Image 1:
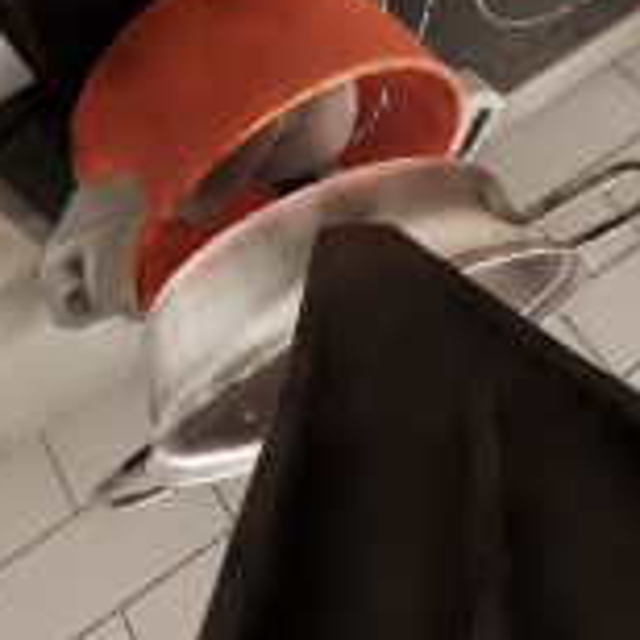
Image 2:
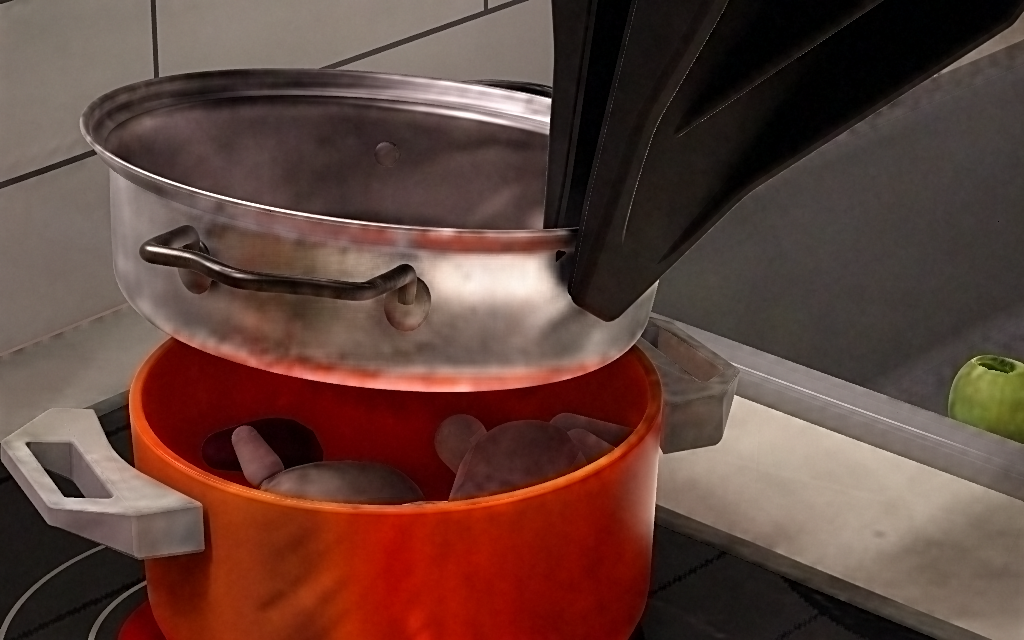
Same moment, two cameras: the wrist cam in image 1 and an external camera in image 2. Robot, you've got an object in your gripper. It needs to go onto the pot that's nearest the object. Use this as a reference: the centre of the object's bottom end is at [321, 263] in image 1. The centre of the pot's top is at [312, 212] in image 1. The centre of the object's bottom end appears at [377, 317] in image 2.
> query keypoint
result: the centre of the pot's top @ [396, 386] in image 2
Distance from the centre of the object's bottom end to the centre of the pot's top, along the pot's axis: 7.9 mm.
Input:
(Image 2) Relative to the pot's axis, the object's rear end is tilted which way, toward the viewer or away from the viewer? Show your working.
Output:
If it were straight, the object would be seen about 66° from end-on
It's seen about 73° from end-on
Its rear end leans 73 - 66 = 7° away from the viewer, so its leading end points toward the viewer
So: away
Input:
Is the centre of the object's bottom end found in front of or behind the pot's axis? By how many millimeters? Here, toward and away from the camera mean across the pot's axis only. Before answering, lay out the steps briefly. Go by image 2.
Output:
Image 2: leading end at [377, 317], pot at [396, 386]
Image 1: leading end at [321, 263], pot at [312, 212]
Let g be the gap along the axis, d the offset away from image 2's camera, and s the offset to the right in image 2
s ≈ -2.8 mm
In image 2 it looks 10.8 mm out along the axis: 0.9 g + 0.43 d = 10.8
In image 1 it looks -5.3 mm across the axis (right is positive): -0.81 d - 0.58 s = -5.3
Solving: g = 7.9 mm, d = 8.5 mm
So: behind, 8.5 mm
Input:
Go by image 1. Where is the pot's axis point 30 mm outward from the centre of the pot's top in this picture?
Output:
[393, 321]
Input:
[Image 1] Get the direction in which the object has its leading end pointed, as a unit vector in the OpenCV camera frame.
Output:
[-0.40, -0.81, 0.43]
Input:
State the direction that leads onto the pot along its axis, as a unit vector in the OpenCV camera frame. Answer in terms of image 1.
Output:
[-0.54, -0.73, 0.42]
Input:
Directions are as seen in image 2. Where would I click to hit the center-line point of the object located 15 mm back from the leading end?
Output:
[386, 226]
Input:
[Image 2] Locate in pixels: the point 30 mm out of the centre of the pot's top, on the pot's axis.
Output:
[394, 208]
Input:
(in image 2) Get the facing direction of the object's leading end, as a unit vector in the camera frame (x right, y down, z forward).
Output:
[-0.11, 0.95, 0.29]
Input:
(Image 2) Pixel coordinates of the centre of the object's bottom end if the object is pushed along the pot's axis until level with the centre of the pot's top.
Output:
[378, 363]
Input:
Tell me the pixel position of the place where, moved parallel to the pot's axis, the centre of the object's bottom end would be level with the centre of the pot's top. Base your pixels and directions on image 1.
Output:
[302, 236]
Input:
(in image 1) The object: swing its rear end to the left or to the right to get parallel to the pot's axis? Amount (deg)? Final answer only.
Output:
right, 10°
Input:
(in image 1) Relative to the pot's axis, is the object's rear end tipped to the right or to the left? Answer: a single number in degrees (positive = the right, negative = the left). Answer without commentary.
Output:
-10
